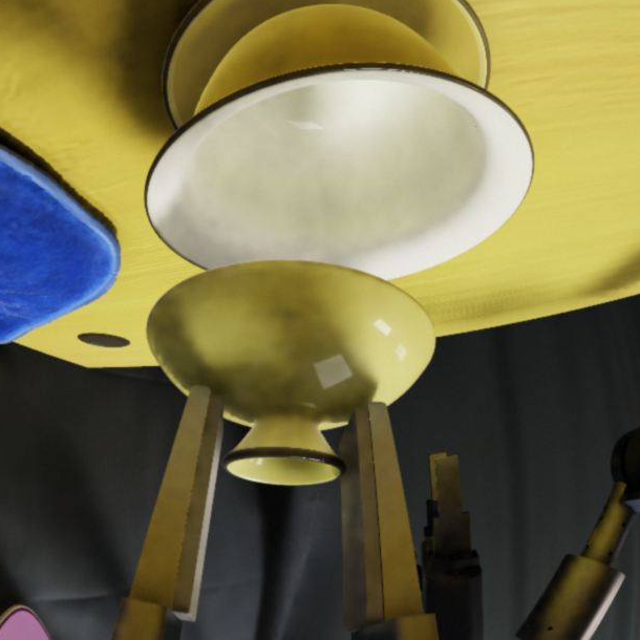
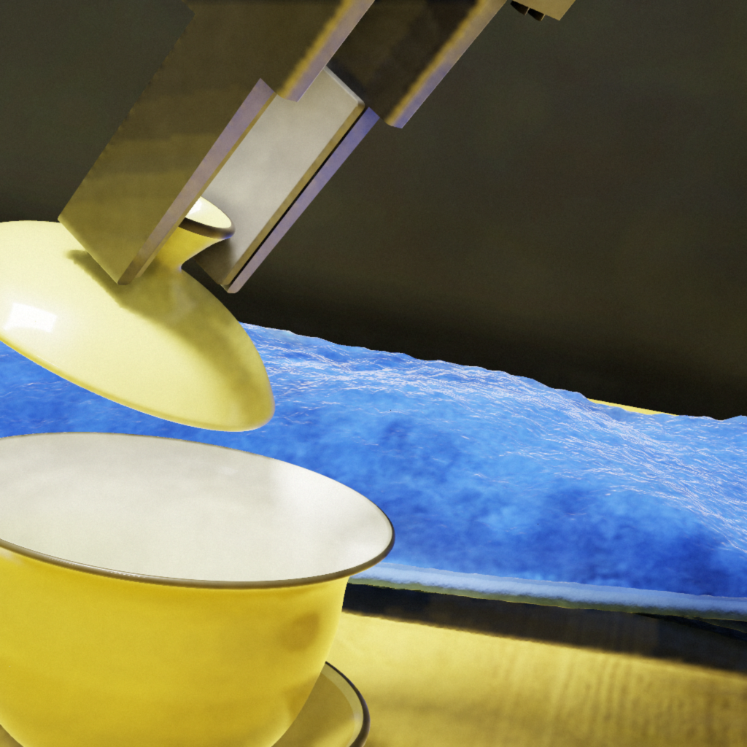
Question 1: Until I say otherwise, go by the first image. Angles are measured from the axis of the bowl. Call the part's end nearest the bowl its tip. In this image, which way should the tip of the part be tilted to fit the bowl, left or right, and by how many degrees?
Left, 4 degrees
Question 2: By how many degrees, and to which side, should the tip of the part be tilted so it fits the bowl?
4° to the left
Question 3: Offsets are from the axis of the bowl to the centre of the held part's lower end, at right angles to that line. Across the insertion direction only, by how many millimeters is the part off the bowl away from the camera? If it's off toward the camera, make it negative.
+24 mm
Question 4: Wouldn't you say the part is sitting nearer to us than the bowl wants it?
No
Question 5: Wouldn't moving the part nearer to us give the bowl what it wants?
Yes
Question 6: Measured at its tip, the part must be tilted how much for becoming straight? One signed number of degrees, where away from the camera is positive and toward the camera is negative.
-18°
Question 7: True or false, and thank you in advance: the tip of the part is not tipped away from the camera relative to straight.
False
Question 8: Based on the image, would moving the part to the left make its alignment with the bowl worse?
Yes
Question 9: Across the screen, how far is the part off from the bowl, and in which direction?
16 mm to the left
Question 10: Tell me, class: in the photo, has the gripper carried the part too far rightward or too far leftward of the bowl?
It has carried it too far leftward.
